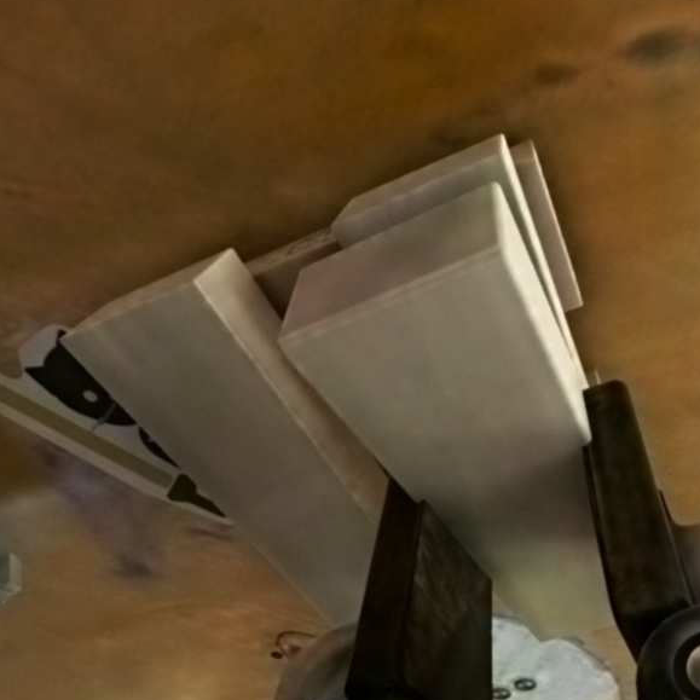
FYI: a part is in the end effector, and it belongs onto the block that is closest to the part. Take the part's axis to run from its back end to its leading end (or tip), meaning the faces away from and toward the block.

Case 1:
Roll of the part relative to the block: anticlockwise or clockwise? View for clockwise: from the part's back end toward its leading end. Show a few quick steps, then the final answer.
Across its leading end, its midline runs from (449, 468) to (596, 418)
Matched to the block, that would run from (448, 466) to (597, 420)
So it's rolled about 2° anticlockwise
Answer: anticlockwise
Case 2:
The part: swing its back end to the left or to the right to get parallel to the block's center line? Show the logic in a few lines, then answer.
Leading end at (520, 444)
10 mm back along its center line: (526, 493)
If it were straight, that would be at (522, 485)
The difference has a component of 3.7 px to the right
At about 7.05 px/mm, that's 3.7 / 7.05 = 0.5 mm
Its back end leans asin(0.5 / 10) = 3° that way, so its leading end points to the left
Answer: left
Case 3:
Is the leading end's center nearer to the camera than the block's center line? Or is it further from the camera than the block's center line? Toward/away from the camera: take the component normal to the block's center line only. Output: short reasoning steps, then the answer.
Leading end at (520, 444), block at (516, 421)
Gap along the axis ≈ 7.2 mm
Pushed straight on, it lands at (519, 418)
Its miss has a component of 3.1 px nearer to the camera
Scale that way ≈ 5.1 px/mm
Offset = 3.1 / 5.1 = 0.6 mm
Answer: nearer
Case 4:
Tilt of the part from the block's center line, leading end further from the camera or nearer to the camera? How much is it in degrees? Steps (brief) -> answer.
Leading end at (520, 444)
10 mm back along its center line: (526, 493)
If it were straight, that would be at (522, 485)
The difference has a component of 9.3 px further from the camera
At about 5.38 px/mm, that's 9.3 / 5.38 = 1.7 mm
Its back end leans asin(1.7 / 10) = 10° that way, so its leading end points nearer to the camera
Answer: 10° nearer
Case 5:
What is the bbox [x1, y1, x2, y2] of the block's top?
[324, 147, 641, 581]
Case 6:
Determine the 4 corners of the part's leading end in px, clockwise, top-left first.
(297, 267), (497, 176), (648, 544), (532, 577)
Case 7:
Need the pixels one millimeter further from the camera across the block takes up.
5.1
